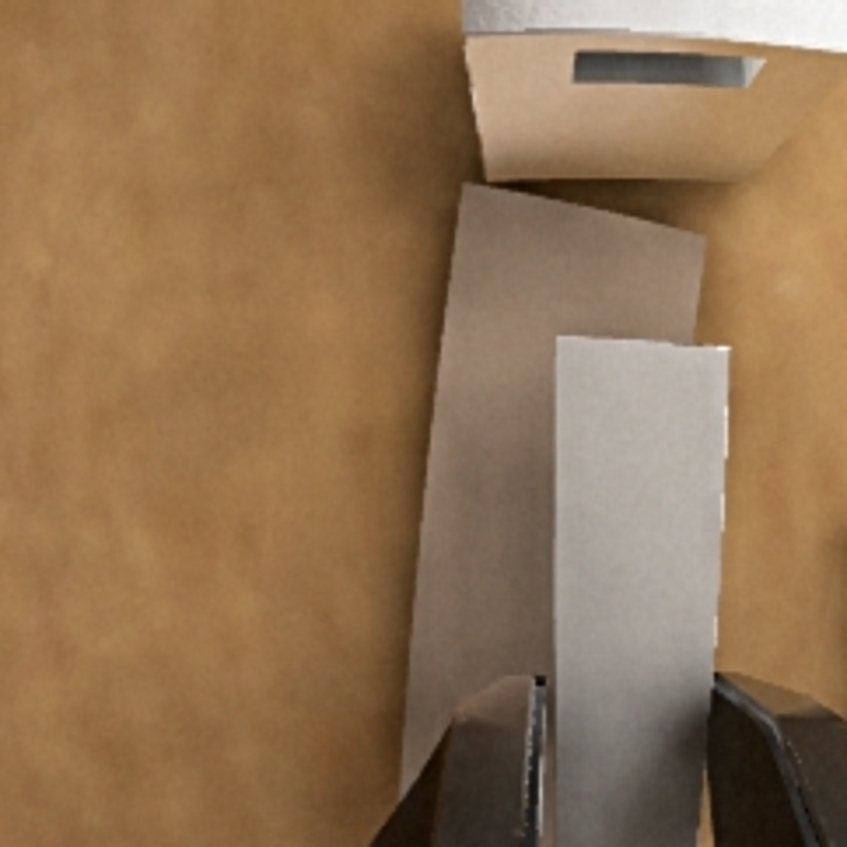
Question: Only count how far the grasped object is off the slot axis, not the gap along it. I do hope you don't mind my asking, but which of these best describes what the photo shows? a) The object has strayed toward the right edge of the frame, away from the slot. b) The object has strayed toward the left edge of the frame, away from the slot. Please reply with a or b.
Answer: b

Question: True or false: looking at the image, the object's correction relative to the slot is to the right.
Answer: True

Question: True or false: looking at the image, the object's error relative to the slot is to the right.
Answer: False

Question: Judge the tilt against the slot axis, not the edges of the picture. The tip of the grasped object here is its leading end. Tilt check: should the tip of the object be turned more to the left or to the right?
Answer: left

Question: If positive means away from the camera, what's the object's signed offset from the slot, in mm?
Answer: +2.6 mm

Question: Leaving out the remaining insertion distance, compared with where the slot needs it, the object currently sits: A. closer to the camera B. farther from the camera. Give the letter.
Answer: B
